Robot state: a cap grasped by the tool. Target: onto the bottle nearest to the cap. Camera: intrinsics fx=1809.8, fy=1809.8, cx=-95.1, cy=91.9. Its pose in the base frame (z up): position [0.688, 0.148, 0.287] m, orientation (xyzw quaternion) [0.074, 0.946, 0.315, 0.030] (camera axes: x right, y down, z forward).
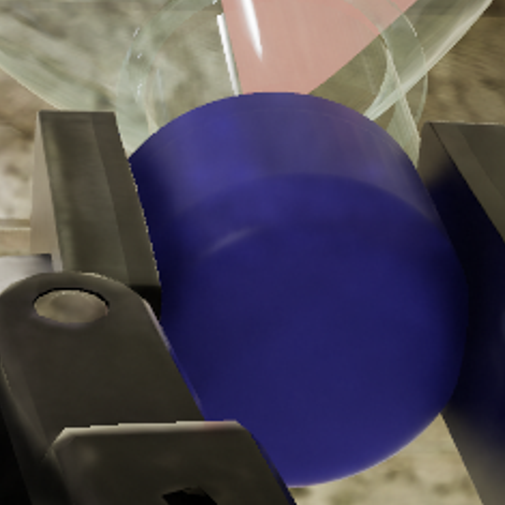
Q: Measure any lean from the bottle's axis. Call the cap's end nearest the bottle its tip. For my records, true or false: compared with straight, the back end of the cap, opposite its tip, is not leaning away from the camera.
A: True
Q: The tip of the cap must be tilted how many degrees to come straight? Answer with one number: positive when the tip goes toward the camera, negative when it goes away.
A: +12°
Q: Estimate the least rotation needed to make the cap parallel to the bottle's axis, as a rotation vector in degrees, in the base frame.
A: [-12, 1, 0]
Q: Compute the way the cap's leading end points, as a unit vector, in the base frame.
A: [0.02, 0.21, -0.98]
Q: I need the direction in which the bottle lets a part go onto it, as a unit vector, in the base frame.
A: [0.00, 0.00, -1.00]
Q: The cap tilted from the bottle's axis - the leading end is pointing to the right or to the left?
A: Left
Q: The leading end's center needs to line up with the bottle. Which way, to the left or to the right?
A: Right
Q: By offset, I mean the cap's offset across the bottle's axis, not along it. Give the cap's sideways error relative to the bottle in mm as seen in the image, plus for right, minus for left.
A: -4 mm
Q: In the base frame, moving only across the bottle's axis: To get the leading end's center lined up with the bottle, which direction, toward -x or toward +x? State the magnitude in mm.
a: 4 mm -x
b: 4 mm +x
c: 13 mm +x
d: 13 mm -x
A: a
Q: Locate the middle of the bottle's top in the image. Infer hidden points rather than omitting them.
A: [292, 185]
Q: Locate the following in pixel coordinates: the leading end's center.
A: [260, 241]
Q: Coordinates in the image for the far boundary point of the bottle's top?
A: [313, 280]
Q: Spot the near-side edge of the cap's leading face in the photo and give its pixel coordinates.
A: [223, 96]
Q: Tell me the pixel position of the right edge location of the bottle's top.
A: [426, 156]
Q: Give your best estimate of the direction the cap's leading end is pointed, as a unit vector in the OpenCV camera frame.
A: [0.02, -0.41, 0.91]
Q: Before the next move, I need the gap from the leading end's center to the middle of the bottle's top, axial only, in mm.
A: 7 mm
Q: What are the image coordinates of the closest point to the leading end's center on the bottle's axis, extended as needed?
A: [305, 236]
